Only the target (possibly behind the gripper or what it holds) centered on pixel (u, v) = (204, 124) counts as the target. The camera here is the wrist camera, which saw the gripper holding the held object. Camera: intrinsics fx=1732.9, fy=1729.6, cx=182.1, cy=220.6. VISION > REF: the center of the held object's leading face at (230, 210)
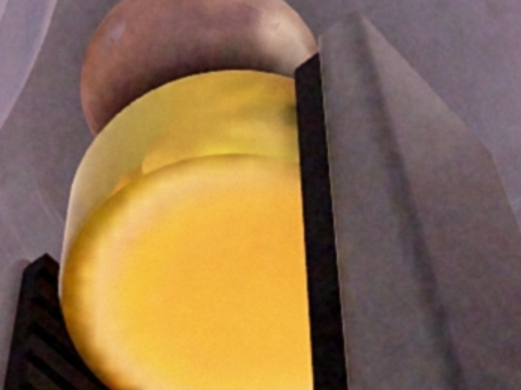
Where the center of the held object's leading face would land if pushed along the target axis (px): (228, 183)
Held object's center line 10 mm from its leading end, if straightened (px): (234, 263)
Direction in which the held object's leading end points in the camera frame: [-0.02, -0.58, 0.82]
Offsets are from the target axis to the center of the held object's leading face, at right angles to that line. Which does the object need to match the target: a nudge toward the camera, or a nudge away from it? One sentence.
It needs a nudge toward the camera.
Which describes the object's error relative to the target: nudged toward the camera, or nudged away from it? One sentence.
It's nudged away from the camera.
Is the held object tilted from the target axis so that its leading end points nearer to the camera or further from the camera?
Nearer
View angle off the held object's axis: 35°
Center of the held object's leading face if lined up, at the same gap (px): (205, 149)
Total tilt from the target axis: 6°
